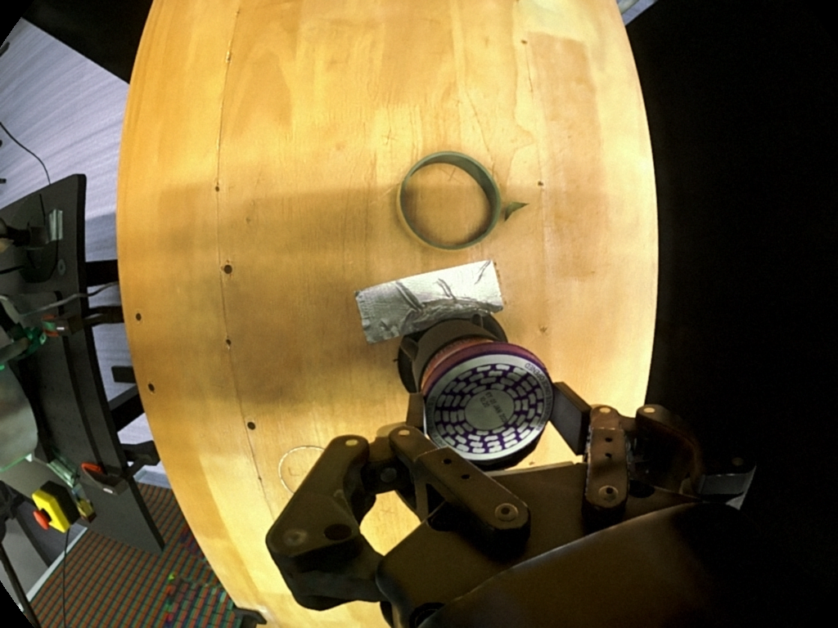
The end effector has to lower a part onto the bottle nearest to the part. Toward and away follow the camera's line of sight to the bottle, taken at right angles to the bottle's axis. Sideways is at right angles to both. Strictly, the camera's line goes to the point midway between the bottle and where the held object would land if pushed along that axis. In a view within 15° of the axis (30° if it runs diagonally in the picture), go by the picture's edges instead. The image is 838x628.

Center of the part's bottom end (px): [487, 402]
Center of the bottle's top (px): [496, 431]
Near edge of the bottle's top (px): [472, 390]
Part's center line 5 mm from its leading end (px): [488, 408]
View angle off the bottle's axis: 34 degrees
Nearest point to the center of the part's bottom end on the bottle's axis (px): [502, 441]
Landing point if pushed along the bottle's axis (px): [481, 393]
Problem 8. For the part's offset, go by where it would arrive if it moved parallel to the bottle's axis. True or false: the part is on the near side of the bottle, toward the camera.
True
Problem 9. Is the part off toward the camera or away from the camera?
toward the camera
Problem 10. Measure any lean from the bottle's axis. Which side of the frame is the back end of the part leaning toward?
Left
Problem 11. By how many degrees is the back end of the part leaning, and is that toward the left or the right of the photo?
9°, toward the left.
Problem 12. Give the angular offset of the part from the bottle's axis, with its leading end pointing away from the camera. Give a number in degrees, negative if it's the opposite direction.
-7
